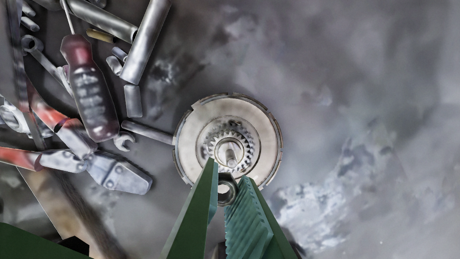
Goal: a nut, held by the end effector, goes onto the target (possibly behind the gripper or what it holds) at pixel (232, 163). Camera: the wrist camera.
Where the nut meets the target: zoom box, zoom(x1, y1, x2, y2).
zoom(180, 140, 280, 240)
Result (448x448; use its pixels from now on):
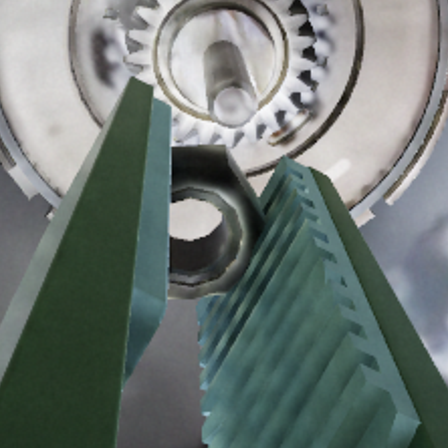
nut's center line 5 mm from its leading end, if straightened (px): (189, 223)
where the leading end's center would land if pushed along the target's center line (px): (187, 124)
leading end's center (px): (189, 206)
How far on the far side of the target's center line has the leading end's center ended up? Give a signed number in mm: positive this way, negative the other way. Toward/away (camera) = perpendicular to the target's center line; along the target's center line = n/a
2
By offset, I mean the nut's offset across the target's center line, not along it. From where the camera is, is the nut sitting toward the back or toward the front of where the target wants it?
back
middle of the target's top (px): (233, 105)
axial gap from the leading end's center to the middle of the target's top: 34 mm
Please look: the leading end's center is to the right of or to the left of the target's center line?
left
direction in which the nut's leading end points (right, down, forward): [-0.07, -0.11, 0.99]
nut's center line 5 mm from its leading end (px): (190, 224)
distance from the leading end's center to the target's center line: 9 mm
